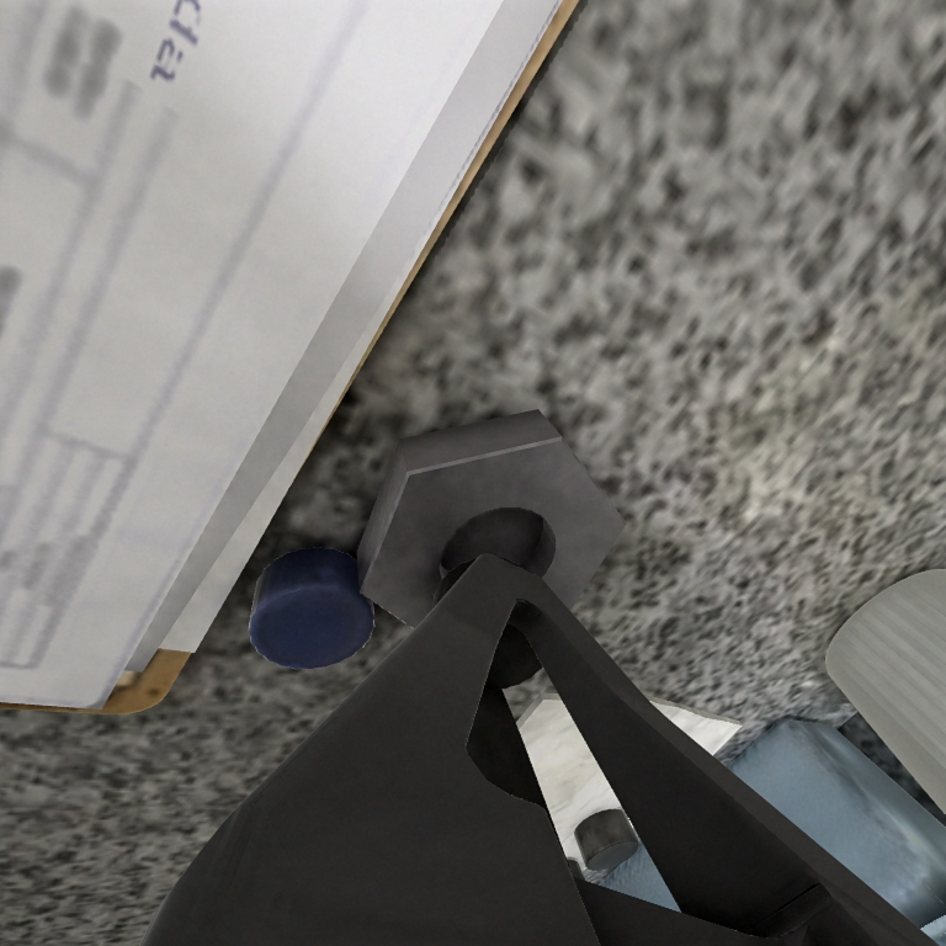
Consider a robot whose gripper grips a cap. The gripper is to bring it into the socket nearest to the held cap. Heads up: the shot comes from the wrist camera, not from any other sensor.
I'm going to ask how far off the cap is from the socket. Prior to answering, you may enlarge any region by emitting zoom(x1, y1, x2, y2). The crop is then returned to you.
zoom(370, 430, 630, 690)
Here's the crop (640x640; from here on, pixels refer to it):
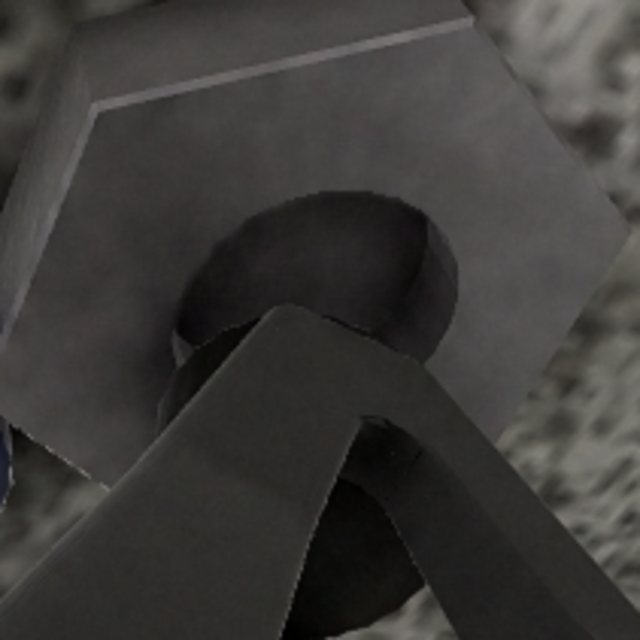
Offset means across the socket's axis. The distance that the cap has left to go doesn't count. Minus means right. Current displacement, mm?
5.7 mm
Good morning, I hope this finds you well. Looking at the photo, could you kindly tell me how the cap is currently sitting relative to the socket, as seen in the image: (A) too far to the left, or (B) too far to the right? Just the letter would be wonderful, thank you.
A
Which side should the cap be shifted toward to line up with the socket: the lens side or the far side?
the lens side
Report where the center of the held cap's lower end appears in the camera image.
(293, 426)
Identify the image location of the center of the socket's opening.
(318, 316)
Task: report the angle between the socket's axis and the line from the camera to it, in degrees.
44
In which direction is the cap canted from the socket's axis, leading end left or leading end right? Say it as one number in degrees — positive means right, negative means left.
11
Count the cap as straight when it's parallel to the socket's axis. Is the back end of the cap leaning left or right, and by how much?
Left, 11°
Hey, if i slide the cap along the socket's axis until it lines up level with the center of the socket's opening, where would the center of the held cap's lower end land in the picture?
(283, 398)
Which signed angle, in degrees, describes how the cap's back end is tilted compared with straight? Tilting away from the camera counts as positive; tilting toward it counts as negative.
-11°
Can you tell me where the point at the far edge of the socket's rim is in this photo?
(355, 413)
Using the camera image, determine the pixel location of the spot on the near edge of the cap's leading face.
(253, 312)
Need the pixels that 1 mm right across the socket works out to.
11.3
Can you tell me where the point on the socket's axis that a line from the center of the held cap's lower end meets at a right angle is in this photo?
(330, 343)
